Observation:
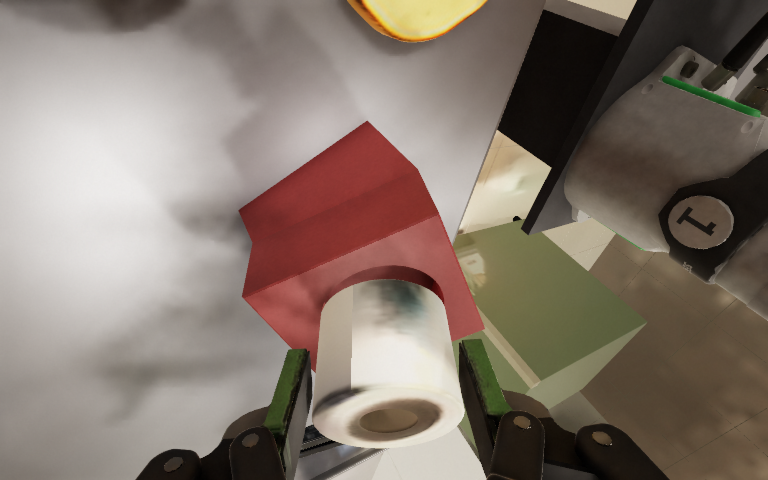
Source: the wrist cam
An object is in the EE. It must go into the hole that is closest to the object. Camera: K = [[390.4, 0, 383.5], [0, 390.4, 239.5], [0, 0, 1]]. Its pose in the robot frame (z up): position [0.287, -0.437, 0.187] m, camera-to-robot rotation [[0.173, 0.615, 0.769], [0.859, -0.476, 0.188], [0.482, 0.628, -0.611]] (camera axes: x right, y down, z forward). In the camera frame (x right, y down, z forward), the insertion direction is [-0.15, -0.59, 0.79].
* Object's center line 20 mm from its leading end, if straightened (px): [390, 353]

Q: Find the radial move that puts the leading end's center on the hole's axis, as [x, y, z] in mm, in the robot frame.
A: [5.9, -0.2, 1.3]

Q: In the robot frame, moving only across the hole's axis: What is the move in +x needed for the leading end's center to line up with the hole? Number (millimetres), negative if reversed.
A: 6

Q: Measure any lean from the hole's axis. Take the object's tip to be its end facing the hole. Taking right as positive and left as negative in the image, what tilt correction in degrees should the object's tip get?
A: -7°

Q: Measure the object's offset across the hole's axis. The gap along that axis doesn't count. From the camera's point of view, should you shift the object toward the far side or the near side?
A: The far side

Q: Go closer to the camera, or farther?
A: Farther.

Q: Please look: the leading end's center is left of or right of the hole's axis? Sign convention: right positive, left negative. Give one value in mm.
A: -1
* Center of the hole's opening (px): [383, 313]
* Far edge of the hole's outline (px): [391, 351]
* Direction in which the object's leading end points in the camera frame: [-0.04, -0.69, 0.73]
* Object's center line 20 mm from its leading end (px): [385, 357]
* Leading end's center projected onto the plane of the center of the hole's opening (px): [380, 305]

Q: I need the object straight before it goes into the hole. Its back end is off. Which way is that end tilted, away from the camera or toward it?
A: Away from the camera.

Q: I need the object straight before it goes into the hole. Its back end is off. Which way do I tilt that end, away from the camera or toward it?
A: Toward the camera.
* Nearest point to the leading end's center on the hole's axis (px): [386, 326]
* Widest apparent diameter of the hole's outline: 124 px
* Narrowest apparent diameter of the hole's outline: 85 px
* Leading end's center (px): [383, 318]

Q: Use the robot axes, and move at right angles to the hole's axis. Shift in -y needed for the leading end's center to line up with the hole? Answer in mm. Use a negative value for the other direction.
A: 0
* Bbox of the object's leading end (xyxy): [321, 277, 445, 351]
